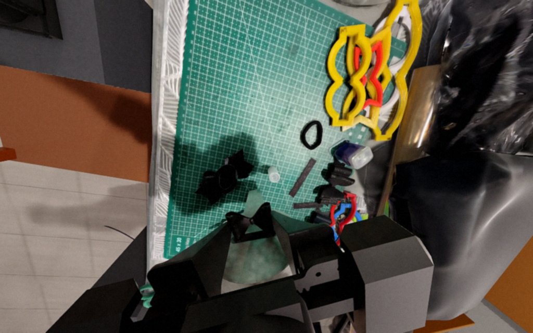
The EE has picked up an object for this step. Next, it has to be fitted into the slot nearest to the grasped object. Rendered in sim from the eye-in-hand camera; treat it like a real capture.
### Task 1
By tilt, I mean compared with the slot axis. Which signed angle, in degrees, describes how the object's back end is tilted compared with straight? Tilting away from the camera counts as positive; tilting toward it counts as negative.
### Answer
+3°
